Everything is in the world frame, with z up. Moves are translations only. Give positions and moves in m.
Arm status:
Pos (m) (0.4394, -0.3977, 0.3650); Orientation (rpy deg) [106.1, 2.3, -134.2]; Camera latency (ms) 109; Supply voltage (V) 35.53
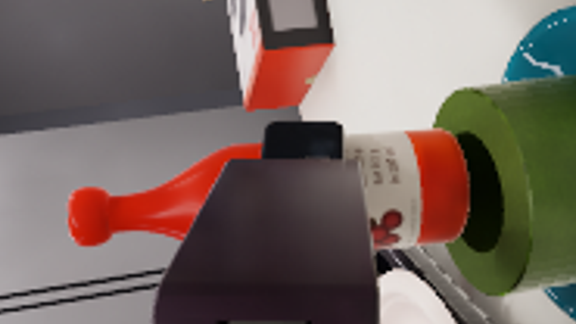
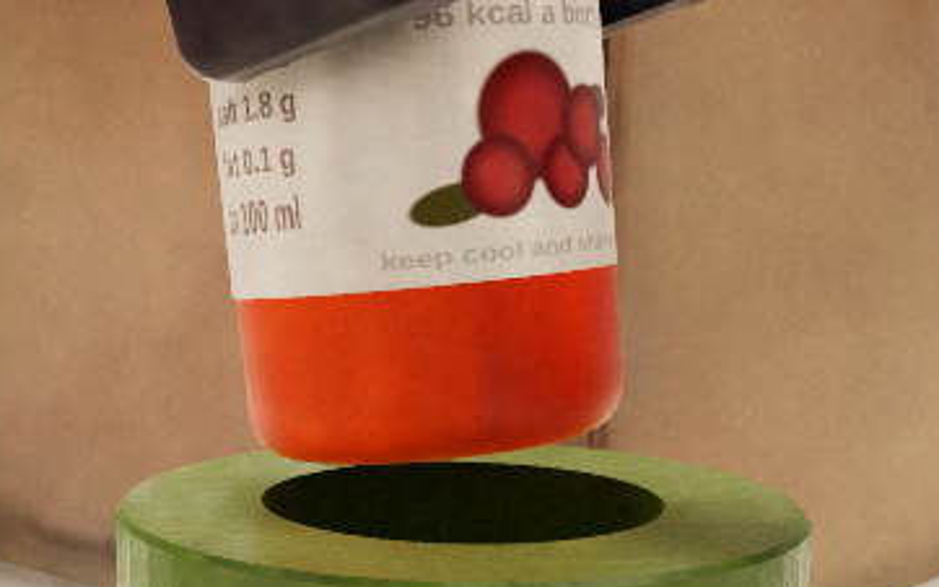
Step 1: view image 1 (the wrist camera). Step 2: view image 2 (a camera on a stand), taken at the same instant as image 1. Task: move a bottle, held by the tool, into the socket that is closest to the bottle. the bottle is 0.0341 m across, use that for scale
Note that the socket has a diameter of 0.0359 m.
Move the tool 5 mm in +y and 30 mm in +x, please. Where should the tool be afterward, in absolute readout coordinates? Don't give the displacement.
(0.4694, -0.3927, 0.3650)
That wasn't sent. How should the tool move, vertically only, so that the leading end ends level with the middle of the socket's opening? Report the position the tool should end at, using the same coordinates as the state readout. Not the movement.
(0.4394, -0.3977, 0.3603)
